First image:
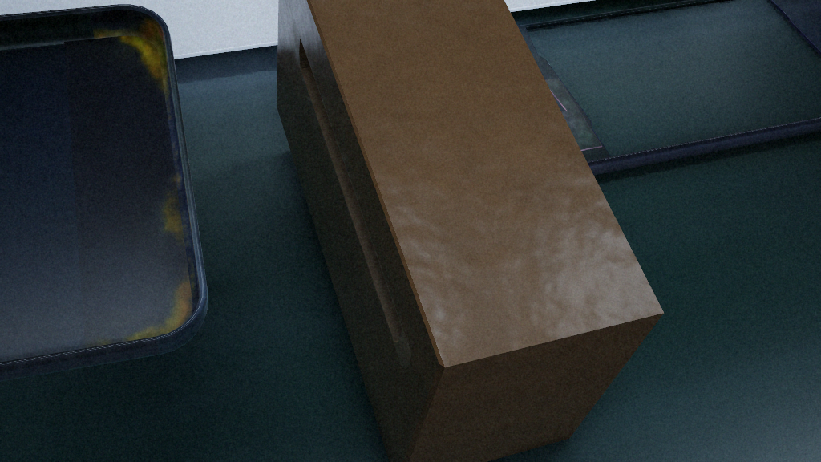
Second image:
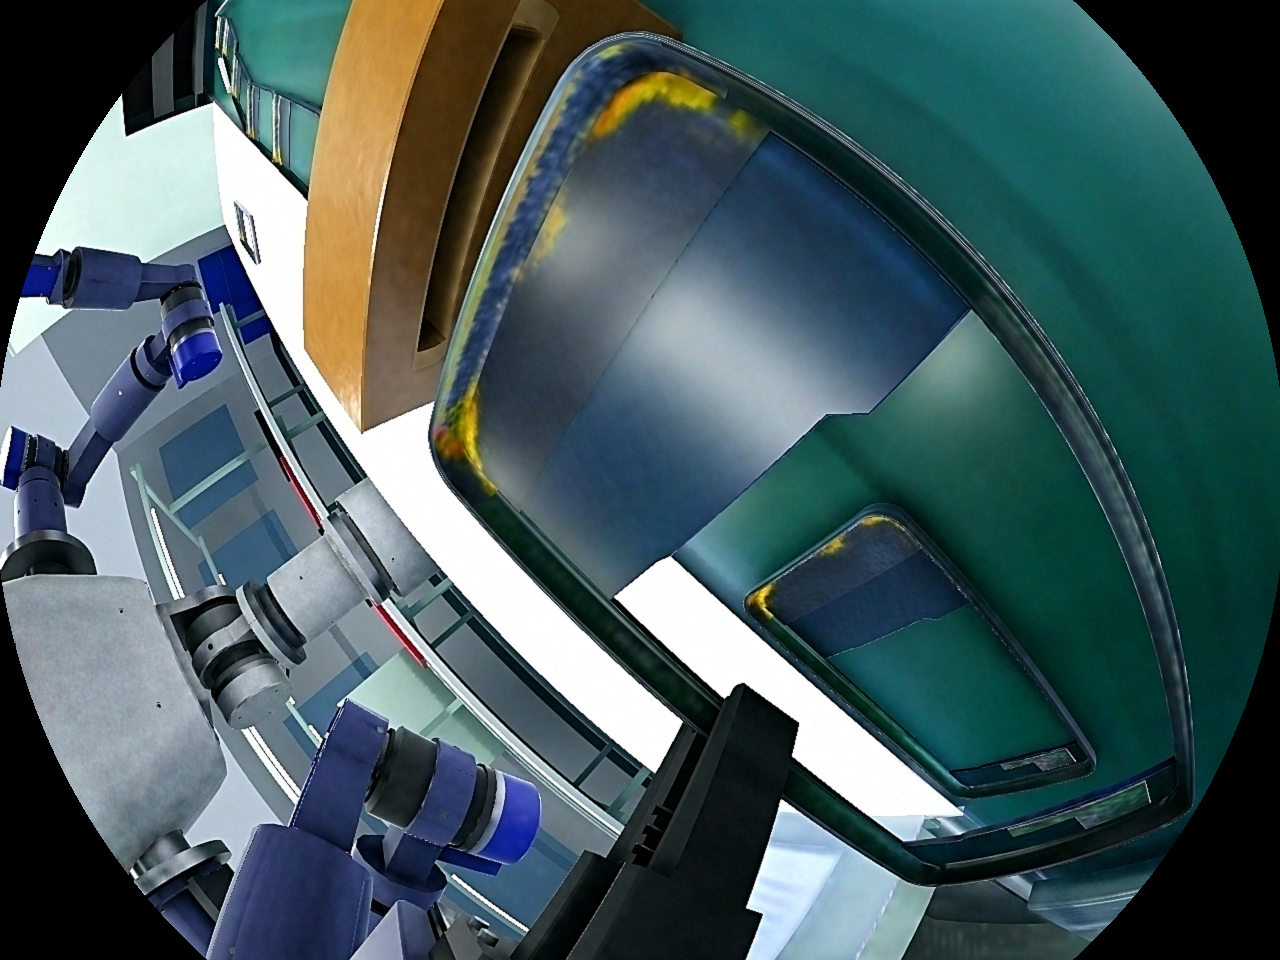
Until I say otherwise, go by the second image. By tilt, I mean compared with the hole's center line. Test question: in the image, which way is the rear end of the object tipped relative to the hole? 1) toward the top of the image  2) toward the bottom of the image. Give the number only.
2
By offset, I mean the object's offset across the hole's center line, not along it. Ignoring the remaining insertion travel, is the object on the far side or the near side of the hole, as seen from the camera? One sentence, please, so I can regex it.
It is on the near side.
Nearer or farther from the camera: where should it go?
farther
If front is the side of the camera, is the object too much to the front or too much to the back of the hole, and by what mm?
Too much to the front, 15.9 mm.
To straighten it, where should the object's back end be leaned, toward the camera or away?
It should be leaned toward the camera.
